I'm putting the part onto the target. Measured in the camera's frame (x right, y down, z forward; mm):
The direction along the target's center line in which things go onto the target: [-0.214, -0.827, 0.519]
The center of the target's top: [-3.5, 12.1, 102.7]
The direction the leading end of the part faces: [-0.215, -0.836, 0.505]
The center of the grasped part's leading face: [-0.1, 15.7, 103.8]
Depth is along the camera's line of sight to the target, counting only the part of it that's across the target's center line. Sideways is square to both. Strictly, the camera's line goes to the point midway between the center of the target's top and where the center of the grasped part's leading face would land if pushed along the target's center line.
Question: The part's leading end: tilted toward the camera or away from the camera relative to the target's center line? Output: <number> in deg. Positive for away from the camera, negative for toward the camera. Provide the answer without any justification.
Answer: -1
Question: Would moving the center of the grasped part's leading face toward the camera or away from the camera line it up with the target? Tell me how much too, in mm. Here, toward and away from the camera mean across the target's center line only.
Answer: toward, 3.0 mm
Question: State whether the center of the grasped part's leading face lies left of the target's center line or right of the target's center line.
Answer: right
